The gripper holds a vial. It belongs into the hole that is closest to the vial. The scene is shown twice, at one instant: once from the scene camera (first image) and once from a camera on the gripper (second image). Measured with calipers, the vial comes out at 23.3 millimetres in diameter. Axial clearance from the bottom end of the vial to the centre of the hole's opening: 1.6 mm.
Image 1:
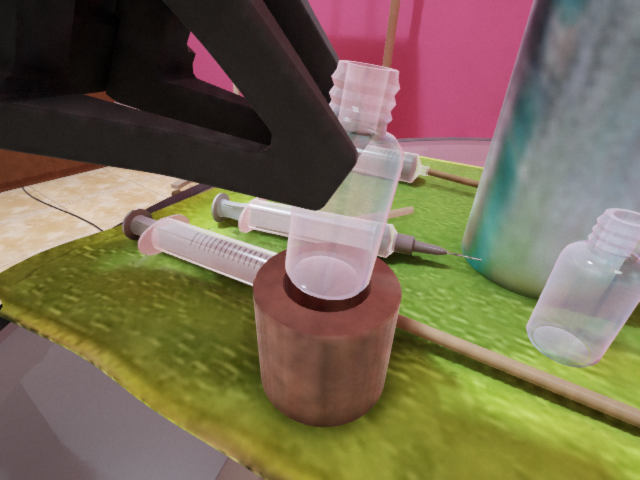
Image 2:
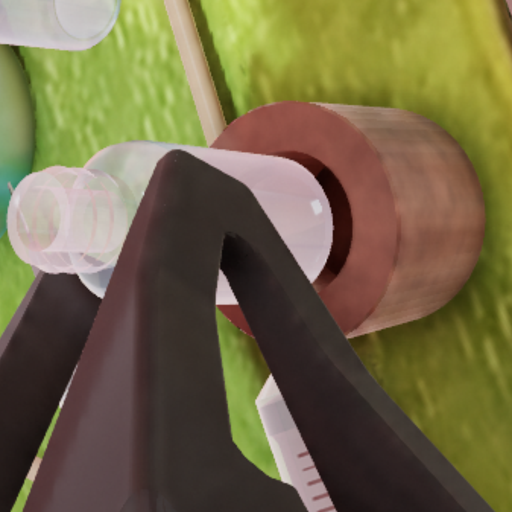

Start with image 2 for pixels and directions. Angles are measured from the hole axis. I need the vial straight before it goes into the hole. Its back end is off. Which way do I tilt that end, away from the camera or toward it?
Toward the camera.

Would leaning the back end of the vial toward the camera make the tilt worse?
No

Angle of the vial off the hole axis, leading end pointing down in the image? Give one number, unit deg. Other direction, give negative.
5

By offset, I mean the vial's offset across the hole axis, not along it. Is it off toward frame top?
No

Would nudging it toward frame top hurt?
No
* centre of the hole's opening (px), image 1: (327,281)
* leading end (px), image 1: (326,274)
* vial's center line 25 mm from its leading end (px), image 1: (343,191)
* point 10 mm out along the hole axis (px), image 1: (328,250)
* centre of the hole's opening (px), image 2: (286,225)
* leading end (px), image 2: (279,229)
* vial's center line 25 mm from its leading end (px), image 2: (177,225)
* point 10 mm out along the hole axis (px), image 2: (253,228)
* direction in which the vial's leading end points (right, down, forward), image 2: [0.61, 0.08, 0.79]
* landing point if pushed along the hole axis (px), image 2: (284,229)
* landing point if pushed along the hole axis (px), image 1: (326,279)
